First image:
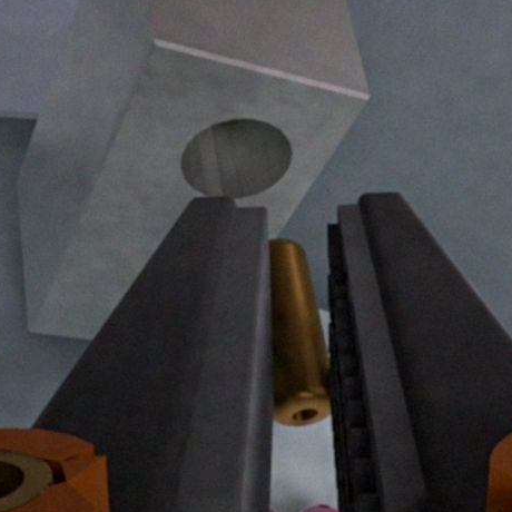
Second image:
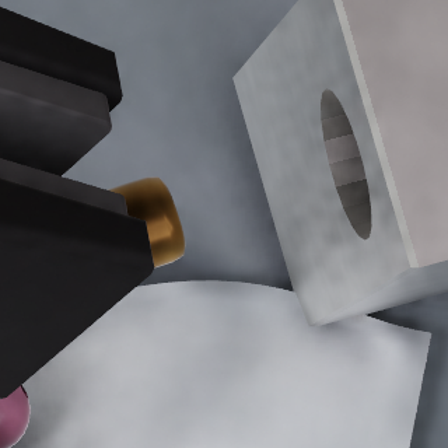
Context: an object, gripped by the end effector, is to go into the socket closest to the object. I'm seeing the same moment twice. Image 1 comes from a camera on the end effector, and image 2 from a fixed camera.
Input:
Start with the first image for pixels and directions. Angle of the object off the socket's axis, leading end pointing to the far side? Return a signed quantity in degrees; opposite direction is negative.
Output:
-4
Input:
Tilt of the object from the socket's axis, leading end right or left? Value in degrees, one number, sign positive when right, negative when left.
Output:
-1
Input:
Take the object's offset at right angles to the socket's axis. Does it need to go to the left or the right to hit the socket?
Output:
left
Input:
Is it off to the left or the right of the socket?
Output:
right
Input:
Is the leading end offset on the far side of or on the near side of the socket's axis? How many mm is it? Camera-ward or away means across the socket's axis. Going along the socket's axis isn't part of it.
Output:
2 mm to the near side
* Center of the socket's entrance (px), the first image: [236, 160]
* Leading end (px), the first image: [272, 254]
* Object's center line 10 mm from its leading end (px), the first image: [288, 334]
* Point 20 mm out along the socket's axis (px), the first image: [262, 302]
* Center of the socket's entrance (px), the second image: [345, 164]
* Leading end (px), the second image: [174, 214]
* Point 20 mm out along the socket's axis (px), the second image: [117, 225]
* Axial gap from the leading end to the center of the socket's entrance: 16 mm
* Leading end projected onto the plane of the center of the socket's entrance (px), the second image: [354, 166]
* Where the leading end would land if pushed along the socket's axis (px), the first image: [251, 144]
